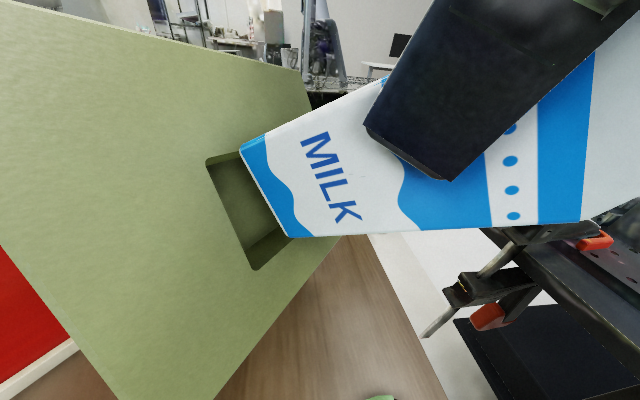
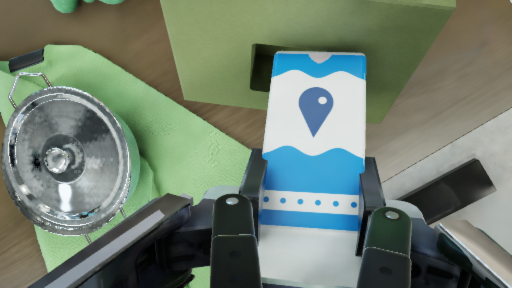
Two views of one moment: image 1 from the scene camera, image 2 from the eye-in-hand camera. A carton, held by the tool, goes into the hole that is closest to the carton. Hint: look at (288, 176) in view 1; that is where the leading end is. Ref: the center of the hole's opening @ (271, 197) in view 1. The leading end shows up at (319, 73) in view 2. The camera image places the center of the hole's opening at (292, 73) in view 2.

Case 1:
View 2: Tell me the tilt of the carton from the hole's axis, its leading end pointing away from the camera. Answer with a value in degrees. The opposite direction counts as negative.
-0.5
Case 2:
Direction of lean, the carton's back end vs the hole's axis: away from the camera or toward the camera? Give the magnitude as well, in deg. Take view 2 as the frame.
0.5 degrees away
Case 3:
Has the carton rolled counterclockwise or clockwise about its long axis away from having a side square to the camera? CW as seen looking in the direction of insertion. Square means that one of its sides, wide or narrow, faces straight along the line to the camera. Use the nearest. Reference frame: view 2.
counterclockwise
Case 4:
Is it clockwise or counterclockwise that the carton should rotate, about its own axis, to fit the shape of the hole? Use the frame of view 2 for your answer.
clockwise
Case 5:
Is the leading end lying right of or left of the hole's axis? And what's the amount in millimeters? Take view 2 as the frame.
12.4 mm right
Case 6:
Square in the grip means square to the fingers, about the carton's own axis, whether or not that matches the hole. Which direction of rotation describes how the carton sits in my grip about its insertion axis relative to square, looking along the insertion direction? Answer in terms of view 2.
Counterclockwise
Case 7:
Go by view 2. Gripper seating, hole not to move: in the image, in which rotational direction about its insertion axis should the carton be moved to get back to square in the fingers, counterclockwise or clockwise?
Clockwise
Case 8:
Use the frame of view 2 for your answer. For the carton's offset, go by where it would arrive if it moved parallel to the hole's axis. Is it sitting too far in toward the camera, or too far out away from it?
Too far in toward the camera
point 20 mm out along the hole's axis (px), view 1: (312, 188)
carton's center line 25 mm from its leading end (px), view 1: (340, 162)
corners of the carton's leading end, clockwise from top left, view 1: (233, 149), (291, 122), (322, 192), (285, 238)
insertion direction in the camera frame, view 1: [-0.82, 0.14, 0.56]
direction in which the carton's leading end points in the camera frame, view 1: [-0.83, 0.14, 0.54]
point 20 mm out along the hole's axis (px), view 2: (288, 110)
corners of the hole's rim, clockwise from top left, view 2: (251, 42), (343, 53), (327, 99), (249, 90)
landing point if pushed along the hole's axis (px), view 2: (319, 70)
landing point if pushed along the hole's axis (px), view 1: (285, 176)
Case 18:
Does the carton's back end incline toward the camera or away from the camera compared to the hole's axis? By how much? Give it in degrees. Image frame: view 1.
0.7 degrees away
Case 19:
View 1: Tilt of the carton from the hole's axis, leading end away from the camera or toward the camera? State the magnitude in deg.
0.7 degrees toward
